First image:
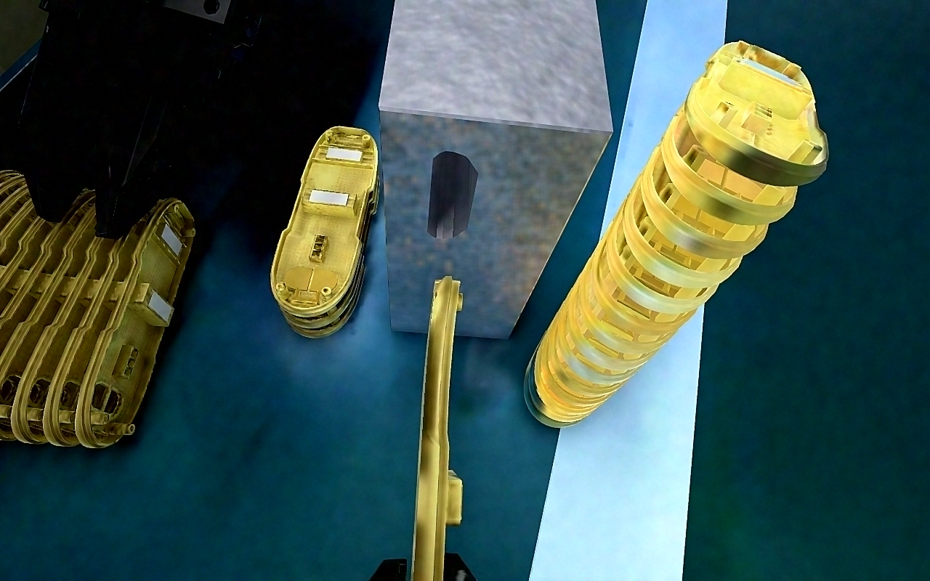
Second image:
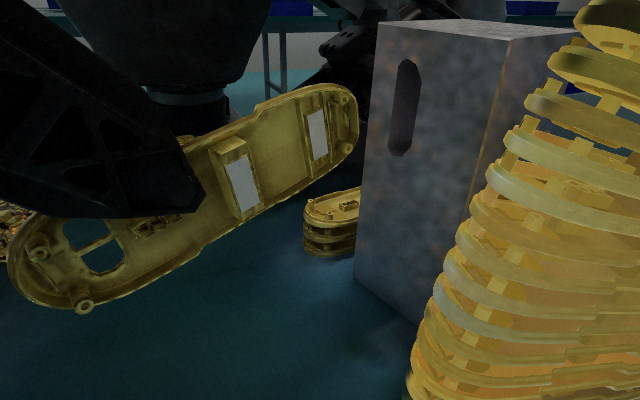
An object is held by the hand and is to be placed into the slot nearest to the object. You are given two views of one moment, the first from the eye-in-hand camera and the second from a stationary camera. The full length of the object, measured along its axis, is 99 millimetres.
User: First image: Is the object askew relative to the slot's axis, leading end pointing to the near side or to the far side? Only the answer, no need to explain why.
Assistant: near side
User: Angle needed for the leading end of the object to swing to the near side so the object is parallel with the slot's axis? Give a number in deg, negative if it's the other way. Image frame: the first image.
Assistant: -12
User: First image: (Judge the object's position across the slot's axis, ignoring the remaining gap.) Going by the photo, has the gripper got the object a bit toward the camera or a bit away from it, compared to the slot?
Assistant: A bit toward the camera, 3.1 mm.
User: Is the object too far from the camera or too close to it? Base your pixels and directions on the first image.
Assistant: Too close to the camera, by 3.1 mm.
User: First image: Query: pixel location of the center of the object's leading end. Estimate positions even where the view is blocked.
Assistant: x=446, y=281
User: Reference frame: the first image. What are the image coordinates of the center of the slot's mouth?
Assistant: x=451, y=201
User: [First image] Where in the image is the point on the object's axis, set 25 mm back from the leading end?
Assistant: x=440, y=390
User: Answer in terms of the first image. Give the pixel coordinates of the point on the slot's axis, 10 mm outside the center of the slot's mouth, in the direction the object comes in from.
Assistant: x=449, y=232
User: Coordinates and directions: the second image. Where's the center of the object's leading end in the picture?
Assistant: x=355, y=114
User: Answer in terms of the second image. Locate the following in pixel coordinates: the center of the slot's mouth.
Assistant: x=404, y=111
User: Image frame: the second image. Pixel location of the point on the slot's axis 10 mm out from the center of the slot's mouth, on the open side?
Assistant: x=386, y=116
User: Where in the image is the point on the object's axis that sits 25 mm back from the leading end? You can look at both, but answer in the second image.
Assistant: x=296, y=146
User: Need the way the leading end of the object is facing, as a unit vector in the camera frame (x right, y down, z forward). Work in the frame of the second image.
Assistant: [0.75, -0.48, 0.46]
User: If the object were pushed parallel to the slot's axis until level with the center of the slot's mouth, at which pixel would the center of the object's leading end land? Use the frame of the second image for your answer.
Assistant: x=405, y=103
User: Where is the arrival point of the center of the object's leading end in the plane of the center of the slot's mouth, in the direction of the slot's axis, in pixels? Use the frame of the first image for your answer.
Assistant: x=451, y=193
